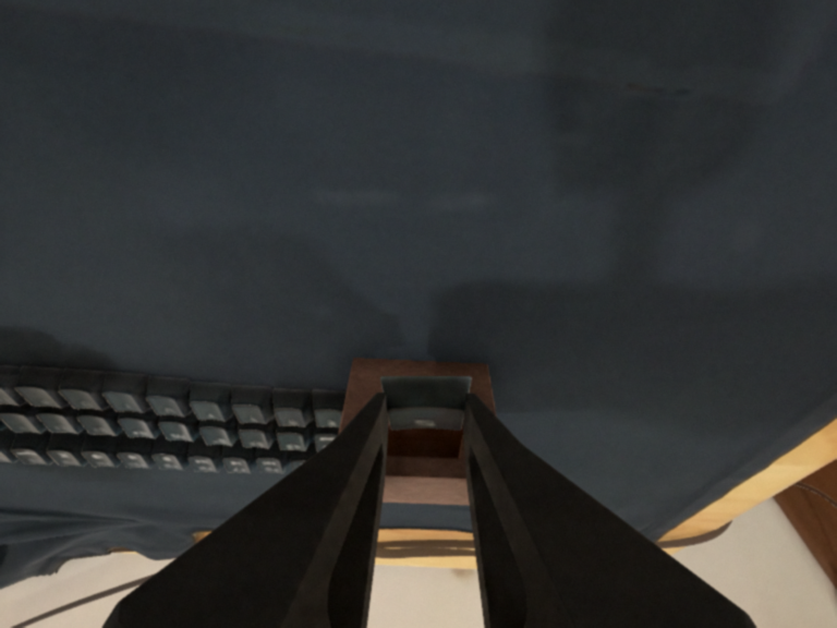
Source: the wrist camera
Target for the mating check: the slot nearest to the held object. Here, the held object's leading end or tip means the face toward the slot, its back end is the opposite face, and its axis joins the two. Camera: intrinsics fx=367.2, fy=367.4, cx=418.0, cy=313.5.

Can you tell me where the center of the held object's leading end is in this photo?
(425, 418)
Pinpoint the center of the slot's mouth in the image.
(423, 440)
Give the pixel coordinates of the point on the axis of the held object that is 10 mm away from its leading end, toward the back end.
(425, 401)
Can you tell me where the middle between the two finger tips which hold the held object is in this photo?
(425, 408)
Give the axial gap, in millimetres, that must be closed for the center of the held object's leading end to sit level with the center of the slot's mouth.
13.0 mm
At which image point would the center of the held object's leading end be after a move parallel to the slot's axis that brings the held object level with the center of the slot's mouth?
(423, 438)
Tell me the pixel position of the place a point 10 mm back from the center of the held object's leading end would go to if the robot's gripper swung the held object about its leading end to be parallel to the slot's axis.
(428, 399)
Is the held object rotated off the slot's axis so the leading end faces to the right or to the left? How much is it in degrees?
right, 3°
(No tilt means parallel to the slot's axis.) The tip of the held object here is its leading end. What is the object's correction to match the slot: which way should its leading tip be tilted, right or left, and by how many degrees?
Left, 3 degrees
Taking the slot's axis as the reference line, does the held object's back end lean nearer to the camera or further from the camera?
nearer
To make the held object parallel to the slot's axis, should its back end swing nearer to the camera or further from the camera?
further
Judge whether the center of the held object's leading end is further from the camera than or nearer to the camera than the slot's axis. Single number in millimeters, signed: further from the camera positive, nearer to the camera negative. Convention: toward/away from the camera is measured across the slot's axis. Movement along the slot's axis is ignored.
+0.5
